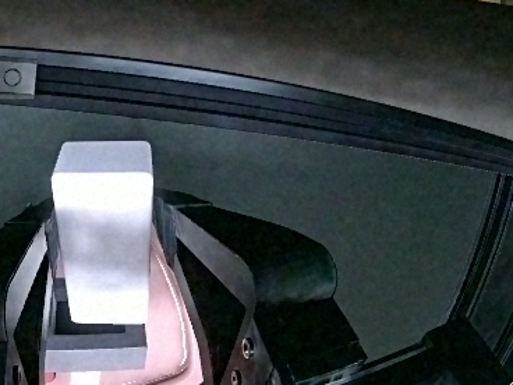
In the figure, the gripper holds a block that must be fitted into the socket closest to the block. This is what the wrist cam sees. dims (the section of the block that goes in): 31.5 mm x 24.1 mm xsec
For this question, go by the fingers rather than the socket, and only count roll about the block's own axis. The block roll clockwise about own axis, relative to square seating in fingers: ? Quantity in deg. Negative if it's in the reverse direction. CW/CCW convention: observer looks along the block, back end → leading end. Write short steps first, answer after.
Across its leading end, its midline runs from x=75, y=302 to x=146, y=303
Square in the fingers, that would run from x=75, y=306 to x=146, y=299
So it's rolled about 8° clockwise
Answer: 8
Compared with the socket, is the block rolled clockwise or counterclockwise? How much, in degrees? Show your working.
Across its leading end, its midline runs from x=75, y=302 to x=146, y=303
Matched to the socket, that would run from x=75, y=304 to x=146, y=301
So it's rolled about 5° clockwise
Answer: clockwise, 5 deg
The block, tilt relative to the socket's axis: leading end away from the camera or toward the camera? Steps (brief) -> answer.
If it were straight, the block would be seen about 33° from end-on
It's seen about 40° from end-on
Its back end leans 40 - 33 = 7° away from the camera, so its leading end points toward the camera
Answer: toward
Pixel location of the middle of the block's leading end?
x=110, y=303
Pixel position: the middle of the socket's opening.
x=88, y=310
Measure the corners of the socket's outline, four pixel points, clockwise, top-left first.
x=53, y=288, x=123, y=286, x=127, y=332, x=50, y=335
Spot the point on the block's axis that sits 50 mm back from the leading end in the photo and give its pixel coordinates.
x=106, y=211
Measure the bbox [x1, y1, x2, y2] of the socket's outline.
[50, 286, 127, 335]
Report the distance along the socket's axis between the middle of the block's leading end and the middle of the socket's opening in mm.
4.5 mm
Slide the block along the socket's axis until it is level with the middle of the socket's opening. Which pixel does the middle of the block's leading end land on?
x=110, y=308
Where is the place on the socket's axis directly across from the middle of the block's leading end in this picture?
x=87, y=304
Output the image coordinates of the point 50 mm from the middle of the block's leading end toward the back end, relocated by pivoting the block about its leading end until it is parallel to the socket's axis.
x=108, y=223
